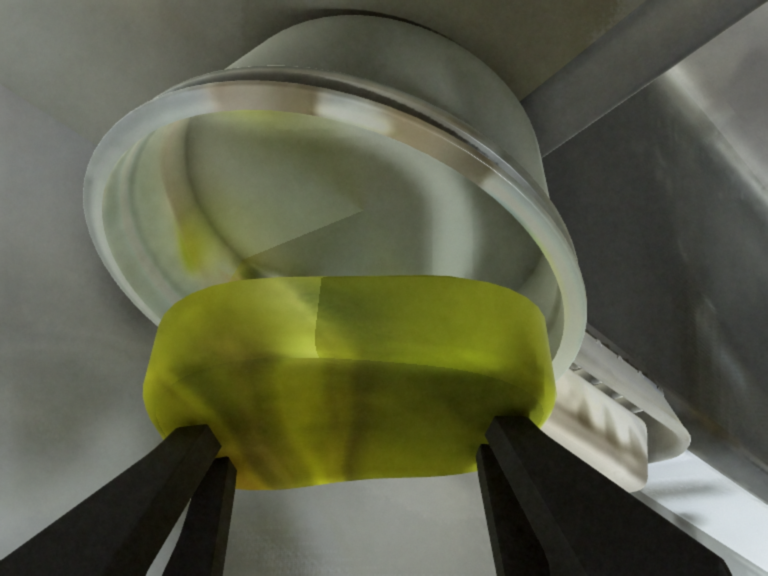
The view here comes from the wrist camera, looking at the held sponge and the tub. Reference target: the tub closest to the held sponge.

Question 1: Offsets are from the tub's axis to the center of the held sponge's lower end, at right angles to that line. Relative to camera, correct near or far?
Far

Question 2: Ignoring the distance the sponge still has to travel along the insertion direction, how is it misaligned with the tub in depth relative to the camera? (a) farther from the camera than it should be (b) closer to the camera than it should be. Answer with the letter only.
b

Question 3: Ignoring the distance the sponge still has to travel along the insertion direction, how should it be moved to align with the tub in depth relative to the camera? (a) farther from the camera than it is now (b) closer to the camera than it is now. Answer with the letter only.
a

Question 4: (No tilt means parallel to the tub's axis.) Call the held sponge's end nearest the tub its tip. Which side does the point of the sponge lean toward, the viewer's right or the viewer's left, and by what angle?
The viewer's left, 15.6°

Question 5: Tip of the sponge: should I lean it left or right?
Right.

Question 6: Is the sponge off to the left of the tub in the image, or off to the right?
It's off to the right.

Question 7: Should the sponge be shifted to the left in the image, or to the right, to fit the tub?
It should be shifted to the left.

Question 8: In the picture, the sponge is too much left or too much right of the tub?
Too much right
